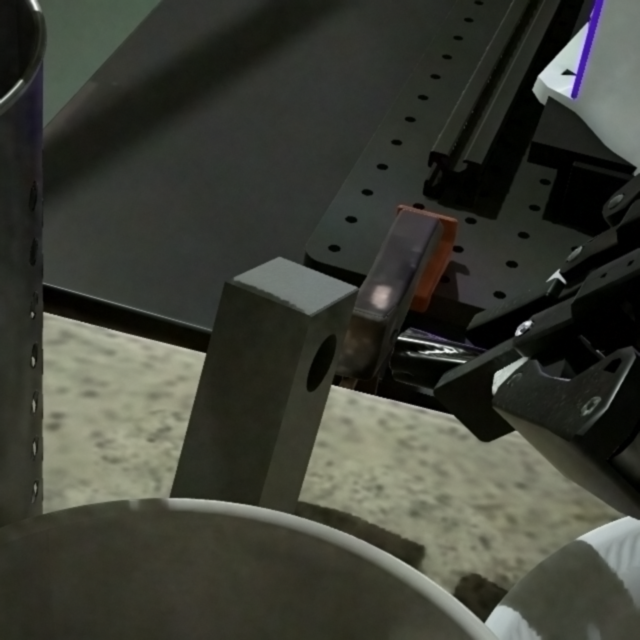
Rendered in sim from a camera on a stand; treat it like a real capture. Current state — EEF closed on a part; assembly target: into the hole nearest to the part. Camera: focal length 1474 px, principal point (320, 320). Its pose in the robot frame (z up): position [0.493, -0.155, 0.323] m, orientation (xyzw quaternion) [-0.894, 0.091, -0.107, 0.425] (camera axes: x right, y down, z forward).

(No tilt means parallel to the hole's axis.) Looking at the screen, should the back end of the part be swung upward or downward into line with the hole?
downward
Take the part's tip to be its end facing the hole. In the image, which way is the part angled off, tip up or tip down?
Tip down
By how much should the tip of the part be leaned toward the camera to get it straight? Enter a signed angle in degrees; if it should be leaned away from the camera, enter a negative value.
9.8°
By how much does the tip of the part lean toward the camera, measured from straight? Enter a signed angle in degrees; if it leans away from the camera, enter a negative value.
-9.8°
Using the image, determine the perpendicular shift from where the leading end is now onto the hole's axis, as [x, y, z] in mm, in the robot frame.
[-6.6, -7.5, -5.9]
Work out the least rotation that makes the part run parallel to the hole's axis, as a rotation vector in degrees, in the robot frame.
[7, 8, 4]
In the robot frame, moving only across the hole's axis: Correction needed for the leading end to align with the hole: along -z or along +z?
-z
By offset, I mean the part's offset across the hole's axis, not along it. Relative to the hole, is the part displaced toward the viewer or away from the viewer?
Away from the viewer
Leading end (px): (400, 353)
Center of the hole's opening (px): (321, 363)
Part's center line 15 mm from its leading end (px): (448, 367)
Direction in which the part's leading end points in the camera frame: [-0.86, -0.25, 0.44]
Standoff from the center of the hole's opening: 19.2 mm
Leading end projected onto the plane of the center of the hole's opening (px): (339, 328)
